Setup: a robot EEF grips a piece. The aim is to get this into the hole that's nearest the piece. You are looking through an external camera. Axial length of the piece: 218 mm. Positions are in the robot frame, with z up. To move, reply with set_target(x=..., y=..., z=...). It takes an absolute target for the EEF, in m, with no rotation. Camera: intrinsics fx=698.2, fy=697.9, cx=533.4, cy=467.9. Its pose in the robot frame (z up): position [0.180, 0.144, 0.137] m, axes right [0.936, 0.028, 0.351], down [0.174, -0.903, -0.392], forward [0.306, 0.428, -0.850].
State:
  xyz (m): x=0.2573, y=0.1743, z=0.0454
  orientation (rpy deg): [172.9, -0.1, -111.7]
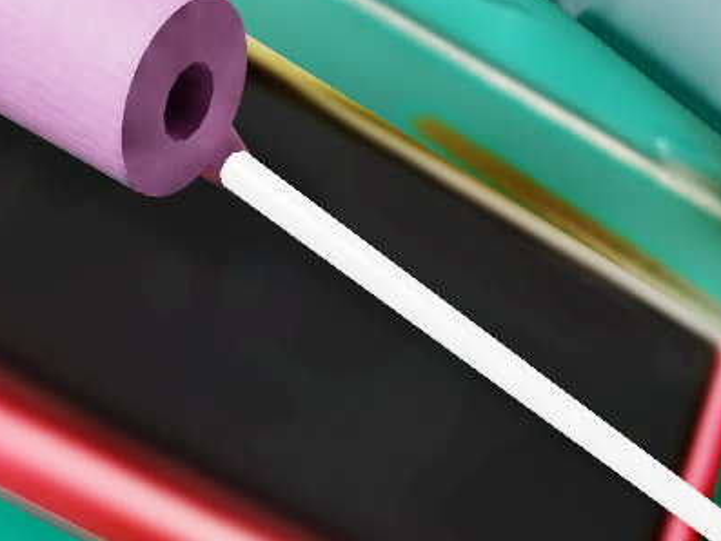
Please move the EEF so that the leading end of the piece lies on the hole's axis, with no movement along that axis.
set_target(x=0.2566, y=0.1725, z=0.0533)
